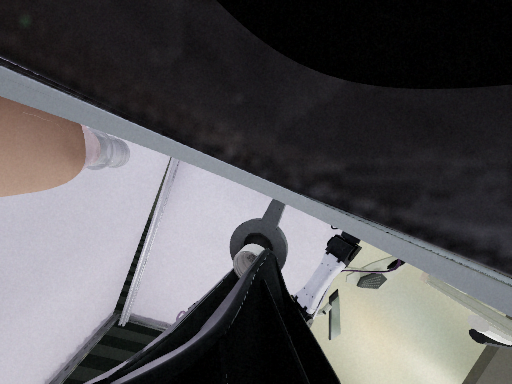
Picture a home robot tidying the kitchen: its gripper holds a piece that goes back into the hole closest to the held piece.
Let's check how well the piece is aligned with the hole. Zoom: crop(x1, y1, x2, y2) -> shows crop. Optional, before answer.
crop(210, 200, 310, 300)
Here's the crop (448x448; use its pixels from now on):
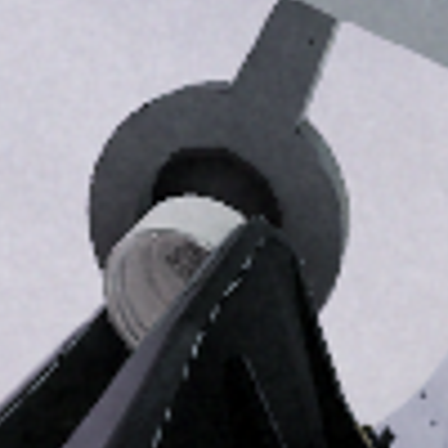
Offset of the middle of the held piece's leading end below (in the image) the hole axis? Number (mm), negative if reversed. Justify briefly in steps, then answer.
Leading end at x=204, y=262, hole at x=207, y=223
Gap along the axis ≈ 8.6 mm
Pushed straight in, it lands at x=216, y=246
Its miss has a component of 22.4 px down in the image
Scale that way ≈ 4.82 px/mm
Offset = 22.4 / 4.82 = 4.6 mm
=> 4.6
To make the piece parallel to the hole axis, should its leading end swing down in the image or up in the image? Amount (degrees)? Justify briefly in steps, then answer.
Leading end at x=204, y=262
10 mm back along its center line: x=185, y=292
If it were straight, that would be at x=187, y=282
The difference has a component of 11.4 px down in the image
At about 5.5 px/mm, that's 11.4 / 5.5 = 2.1 mm
Its tail end leans asin(2.1 / 10) = 12° that way, so its leading end points up in the image
=> down, 12°
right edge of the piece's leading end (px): x=275, y=273
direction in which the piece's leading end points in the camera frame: [0.35, -0.18, 0.92]
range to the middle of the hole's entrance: 15.8 cm
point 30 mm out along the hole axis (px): x=154, y=279
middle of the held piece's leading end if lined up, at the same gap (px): x=194, y=237
